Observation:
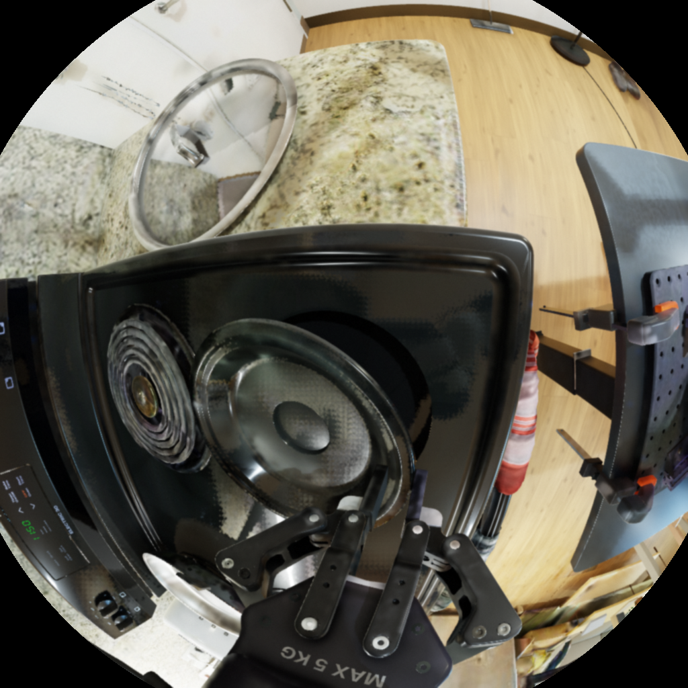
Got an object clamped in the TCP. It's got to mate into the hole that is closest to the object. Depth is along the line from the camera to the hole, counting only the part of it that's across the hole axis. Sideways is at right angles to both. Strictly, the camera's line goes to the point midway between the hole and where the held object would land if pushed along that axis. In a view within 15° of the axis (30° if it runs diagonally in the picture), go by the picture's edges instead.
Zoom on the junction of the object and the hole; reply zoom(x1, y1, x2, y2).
zoom(140, 180, 500, 540)
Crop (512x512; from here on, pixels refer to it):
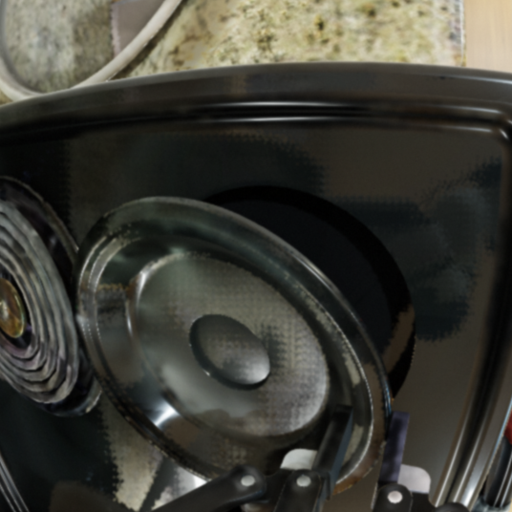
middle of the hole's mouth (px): [266, 333]
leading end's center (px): [231, 349]
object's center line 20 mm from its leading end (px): [214, 370]
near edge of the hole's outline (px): [359, 219]
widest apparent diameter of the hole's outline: 282 px
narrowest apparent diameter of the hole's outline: 246 px
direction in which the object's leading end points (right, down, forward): [0.34, -0.31, 0.89]
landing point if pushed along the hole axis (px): [243, 336]
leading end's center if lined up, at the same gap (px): [255, 346]
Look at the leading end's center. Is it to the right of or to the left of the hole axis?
left
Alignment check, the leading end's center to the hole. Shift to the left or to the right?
right
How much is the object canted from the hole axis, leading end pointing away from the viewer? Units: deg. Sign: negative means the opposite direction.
-10
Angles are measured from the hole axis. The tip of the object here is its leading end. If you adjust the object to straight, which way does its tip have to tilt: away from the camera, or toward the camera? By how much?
Away from the camera, 10 degrees
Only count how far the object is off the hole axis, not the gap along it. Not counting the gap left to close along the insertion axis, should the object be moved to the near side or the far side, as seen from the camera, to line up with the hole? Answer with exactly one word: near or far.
near
